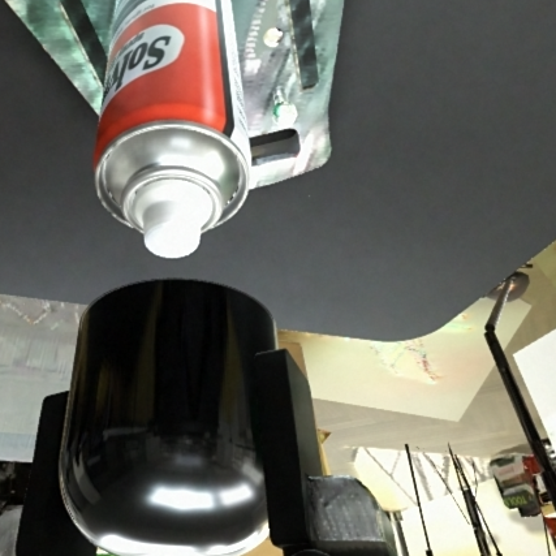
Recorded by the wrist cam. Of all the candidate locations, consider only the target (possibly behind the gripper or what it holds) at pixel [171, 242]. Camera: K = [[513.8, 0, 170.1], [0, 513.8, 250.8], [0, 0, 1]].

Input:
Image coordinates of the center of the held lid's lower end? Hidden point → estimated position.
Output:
(177, 335)
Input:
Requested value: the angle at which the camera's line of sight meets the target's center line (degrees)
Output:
51
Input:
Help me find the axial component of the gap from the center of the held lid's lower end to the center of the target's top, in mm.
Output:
28
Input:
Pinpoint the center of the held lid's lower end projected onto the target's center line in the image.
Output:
(170, 326)
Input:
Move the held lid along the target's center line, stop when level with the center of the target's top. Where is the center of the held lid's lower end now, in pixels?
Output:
(177, 251)
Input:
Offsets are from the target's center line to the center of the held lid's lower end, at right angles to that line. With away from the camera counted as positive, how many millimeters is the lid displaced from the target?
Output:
5 mm
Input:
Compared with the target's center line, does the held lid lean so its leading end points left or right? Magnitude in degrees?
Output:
1 degree right
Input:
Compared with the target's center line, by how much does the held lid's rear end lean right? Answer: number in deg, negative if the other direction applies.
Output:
-1
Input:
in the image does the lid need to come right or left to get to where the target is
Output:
left
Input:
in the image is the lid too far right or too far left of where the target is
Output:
too far right
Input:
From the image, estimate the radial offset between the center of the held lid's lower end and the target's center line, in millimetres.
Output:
5
